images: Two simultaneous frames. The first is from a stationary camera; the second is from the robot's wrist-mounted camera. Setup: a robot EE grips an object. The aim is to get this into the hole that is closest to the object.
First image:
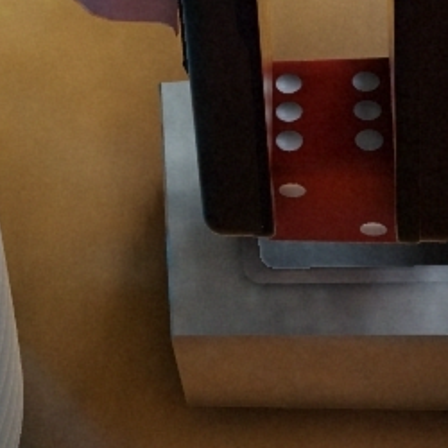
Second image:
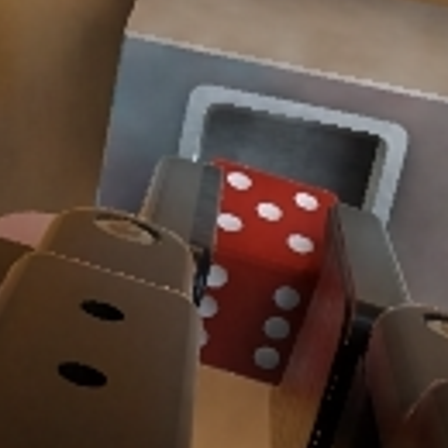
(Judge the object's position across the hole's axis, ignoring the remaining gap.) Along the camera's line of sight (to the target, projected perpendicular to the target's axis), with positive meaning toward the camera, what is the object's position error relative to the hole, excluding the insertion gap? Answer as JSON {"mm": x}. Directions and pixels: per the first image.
{"mm": 2.6}
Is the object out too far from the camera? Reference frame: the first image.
No
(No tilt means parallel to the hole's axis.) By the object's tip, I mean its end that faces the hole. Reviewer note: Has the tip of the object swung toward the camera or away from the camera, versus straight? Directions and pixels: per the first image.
The tip has swung 3° toward the camera.
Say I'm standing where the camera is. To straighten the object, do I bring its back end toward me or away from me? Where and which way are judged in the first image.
Toward
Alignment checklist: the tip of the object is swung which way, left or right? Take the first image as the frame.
right
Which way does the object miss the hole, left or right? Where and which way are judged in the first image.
left
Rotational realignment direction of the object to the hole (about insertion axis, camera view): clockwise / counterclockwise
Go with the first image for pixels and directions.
counterclockwise
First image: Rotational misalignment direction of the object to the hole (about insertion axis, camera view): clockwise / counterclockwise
clockwise
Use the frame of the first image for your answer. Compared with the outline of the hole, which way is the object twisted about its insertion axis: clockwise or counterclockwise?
It's twisted clockwise.
